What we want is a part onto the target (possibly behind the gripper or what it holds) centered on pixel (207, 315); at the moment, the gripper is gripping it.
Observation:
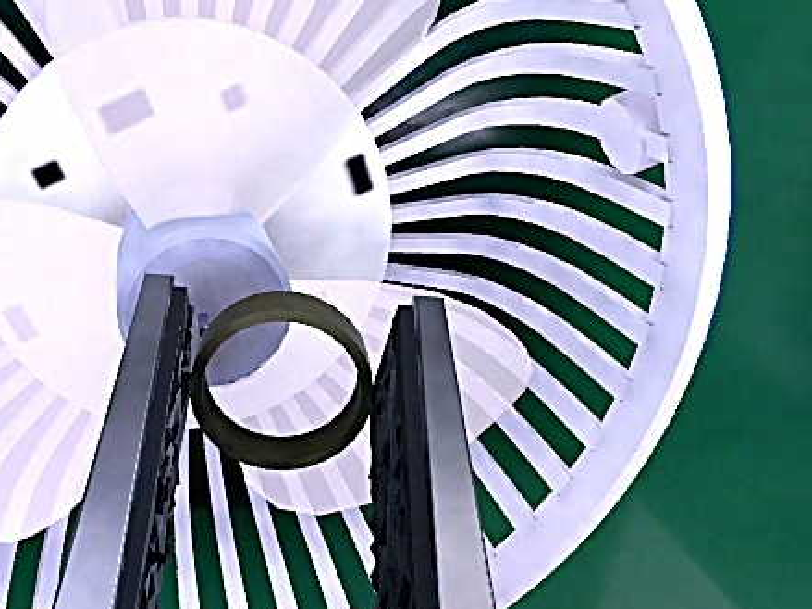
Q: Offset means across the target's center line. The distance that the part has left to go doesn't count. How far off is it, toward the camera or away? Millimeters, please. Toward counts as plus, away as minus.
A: -9.1 mm

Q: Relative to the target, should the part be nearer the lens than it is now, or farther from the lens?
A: Nearer

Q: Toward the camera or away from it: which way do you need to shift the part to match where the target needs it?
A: Toward

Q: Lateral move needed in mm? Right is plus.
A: -8.7 mm

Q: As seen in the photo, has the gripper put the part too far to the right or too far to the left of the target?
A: It has put it too far to the right.

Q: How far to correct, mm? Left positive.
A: 8.7 mm

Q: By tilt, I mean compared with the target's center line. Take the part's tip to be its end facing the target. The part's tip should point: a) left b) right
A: a

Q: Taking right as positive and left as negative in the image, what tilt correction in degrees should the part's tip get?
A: -10.7°

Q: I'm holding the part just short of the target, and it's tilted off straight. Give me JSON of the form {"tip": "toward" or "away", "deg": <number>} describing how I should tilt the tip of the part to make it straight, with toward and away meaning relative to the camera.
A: {"tip": "toward", "deg": 3.9}

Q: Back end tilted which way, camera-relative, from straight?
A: Toward the camera.

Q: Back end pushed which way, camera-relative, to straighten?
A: Away from the camera.
